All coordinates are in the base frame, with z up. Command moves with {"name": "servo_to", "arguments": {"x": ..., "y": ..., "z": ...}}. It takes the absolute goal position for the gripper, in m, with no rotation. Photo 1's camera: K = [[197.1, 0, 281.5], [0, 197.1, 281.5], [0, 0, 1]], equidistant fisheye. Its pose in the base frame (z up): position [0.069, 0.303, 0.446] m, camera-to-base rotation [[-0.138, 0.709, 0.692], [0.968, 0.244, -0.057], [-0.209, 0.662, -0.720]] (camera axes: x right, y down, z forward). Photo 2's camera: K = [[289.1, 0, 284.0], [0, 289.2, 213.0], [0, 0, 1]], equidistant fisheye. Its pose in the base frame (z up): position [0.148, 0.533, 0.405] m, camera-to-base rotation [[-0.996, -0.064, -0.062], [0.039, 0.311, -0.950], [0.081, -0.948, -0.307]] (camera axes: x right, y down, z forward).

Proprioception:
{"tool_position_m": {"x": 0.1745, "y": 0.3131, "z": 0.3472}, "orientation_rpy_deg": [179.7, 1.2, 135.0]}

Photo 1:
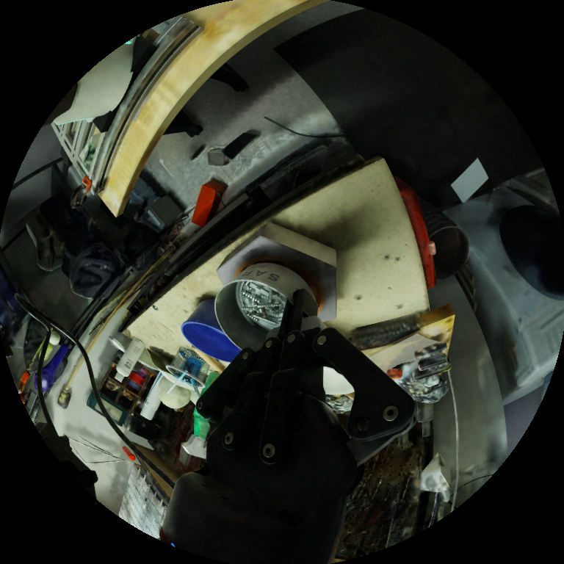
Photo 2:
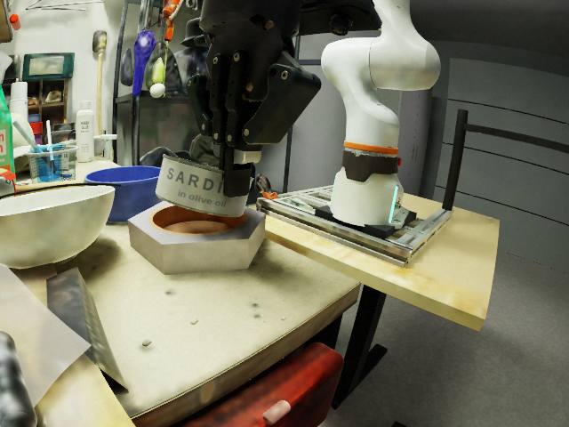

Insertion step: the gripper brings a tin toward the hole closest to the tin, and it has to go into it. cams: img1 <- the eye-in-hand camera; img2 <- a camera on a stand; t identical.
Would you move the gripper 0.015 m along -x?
{"name": "servo_to", "arguments": {"x": 0.1595, "y": 0.3131, "z": 0.3472}}
